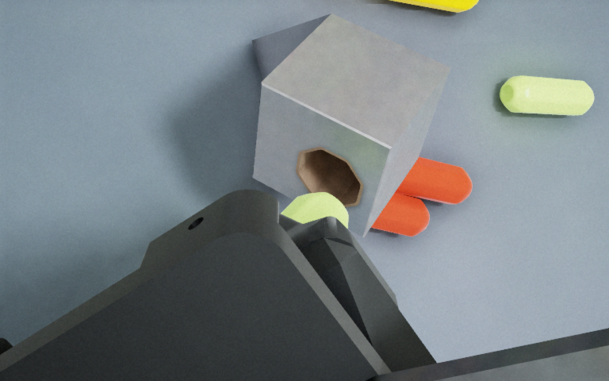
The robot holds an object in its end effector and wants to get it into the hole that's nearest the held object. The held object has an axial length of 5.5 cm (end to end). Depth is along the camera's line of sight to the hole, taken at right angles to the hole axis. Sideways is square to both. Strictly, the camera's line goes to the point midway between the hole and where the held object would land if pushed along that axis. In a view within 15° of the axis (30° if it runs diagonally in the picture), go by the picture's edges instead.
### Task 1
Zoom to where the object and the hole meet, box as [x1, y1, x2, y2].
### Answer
[260, 70, 460, 270]
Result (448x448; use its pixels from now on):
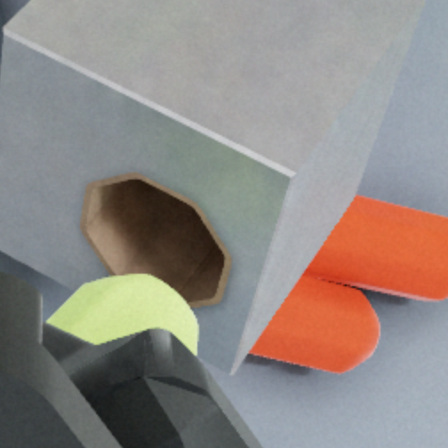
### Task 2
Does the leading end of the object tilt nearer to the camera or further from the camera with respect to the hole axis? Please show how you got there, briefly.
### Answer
Leading end at x=165, y=305
10 mm back along its center line: x=116, y=356
If it were straight, that would be at x=127, y=355
The difference has a component of 9.8 px further from the camera
At about 4.52 px/mm, that's 9.8 / 4.52 = 2.2 mm
Its rear end leans asin(2.2 / 10) = 13° that way, so its leading end points nearer to the camera
So: Nearer
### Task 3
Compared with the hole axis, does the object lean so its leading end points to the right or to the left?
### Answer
Right
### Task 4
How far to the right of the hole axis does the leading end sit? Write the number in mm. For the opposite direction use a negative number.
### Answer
6.3
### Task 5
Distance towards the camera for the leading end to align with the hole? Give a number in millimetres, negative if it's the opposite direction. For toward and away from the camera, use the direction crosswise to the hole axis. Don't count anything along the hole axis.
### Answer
-7.9
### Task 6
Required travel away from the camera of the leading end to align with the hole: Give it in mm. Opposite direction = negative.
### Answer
7.9
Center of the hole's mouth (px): x=153, y=243
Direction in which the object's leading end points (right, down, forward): [0.65, -0.65, 0.40]
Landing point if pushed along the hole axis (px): x=212, y=242
